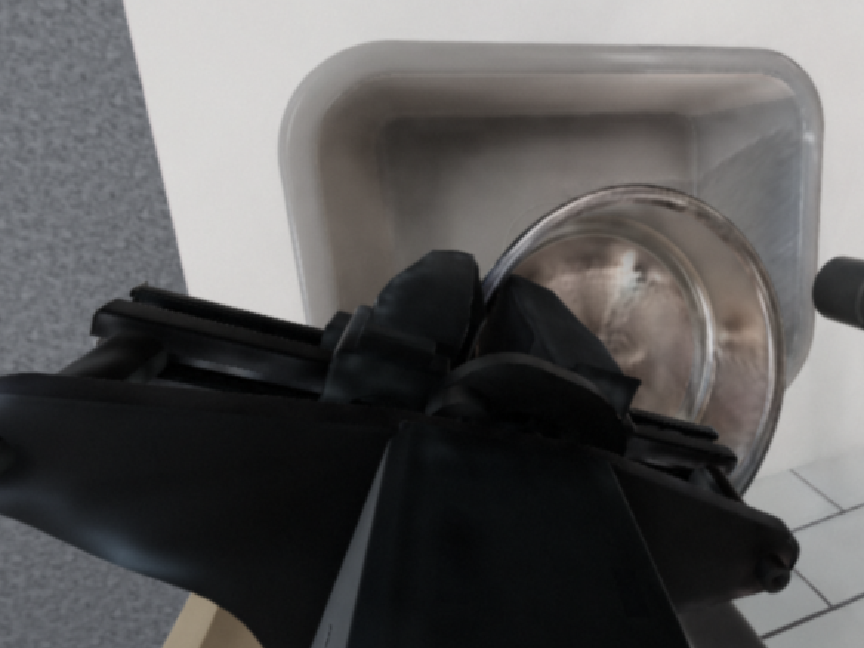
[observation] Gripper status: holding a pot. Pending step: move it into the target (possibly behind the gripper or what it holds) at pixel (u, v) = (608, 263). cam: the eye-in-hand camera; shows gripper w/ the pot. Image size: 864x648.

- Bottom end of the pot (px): (593, 354)
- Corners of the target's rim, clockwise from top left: (293, 63), (815, 70), (800, 385), (362, 491)
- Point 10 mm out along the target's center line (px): (617, 267)
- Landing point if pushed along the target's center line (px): (544, 306)

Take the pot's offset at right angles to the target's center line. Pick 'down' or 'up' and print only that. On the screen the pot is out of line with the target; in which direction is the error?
down

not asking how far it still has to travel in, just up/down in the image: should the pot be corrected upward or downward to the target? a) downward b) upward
b

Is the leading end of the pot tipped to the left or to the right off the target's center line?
Left

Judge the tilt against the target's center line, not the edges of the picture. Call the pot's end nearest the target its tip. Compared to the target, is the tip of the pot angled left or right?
Left.

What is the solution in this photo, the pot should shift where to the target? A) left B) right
B

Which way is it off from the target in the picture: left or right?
Left

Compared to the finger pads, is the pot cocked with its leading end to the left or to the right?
Left

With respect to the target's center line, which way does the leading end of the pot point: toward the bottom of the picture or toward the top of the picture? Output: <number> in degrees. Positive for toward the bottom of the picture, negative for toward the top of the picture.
+9

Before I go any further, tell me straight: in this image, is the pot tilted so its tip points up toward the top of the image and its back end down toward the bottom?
No
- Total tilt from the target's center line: 11°
